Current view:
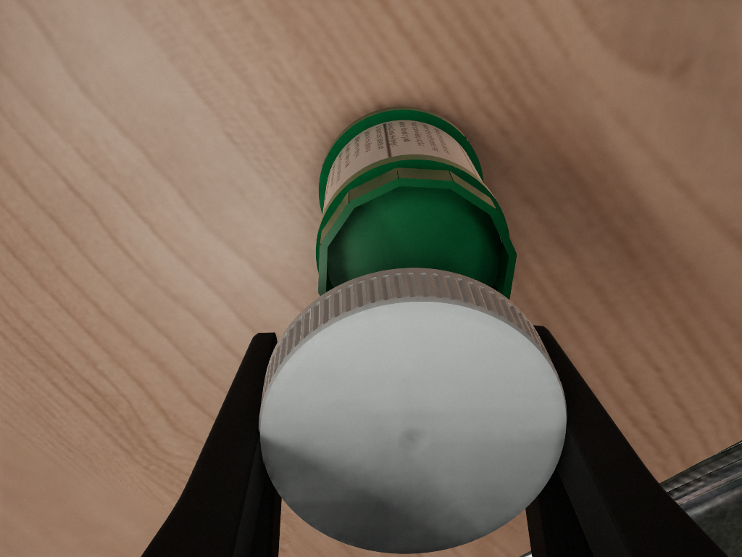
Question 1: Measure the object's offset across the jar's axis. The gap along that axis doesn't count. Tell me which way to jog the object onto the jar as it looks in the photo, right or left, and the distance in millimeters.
Right, 4 millimeters
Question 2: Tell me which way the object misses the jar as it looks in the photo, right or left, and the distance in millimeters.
Left, 4 millimeters
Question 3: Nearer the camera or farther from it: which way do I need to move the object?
Nearer the camera.
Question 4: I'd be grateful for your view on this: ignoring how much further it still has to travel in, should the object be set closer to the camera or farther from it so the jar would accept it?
closer
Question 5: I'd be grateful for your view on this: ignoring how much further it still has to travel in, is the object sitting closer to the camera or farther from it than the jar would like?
farther
